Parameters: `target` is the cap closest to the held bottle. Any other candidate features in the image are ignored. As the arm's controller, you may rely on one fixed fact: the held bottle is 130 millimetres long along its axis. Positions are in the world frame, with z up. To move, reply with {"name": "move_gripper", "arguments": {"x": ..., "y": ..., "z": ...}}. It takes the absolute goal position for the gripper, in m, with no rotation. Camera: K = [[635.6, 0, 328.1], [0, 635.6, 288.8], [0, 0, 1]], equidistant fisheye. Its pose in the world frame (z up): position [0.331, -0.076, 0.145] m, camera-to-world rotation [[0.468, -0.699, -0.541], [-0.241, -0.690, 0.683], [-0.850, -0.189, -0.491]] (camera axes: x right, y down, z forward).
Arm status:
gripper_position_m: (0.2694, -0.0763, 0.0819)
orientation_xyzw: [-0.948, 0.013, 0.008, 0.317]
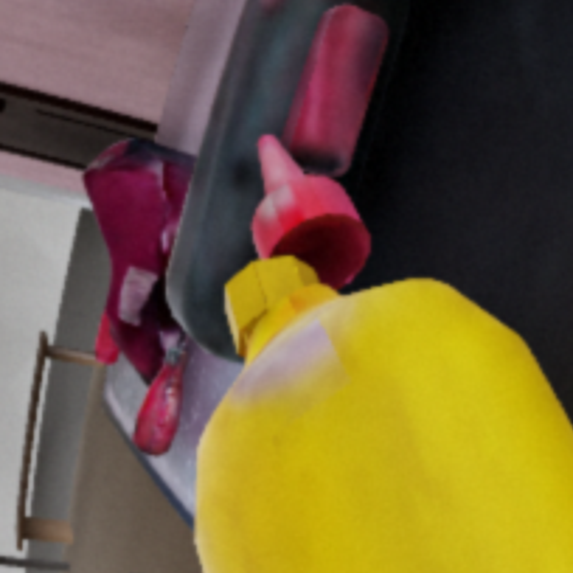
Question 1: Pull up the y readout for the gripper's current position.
-0.0763

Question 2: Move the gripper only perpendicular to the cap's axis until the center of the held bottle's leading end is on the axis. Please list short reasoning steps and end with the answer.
Now at (0.2694, -0.0763, 0.0819)
Move by (0.0021, 0.0009, -0.0108)
x: 0.2694 + 0.0021 = 0.2715
y: -0.0763 + 0.0009 = -0.0754
z: 0.0819 - 0.0108 = 0.0711
So: {"name": "move_gripper", "arguments": {"x": 0.2715, "y": -0.0754, "z": 0.0711}}

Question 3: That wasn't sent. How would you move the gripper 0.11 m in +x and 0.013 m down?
{"name": "move_gripper", "arguments": {"x": 0.3794, "y": -0.0763, "z": 0.0689}}
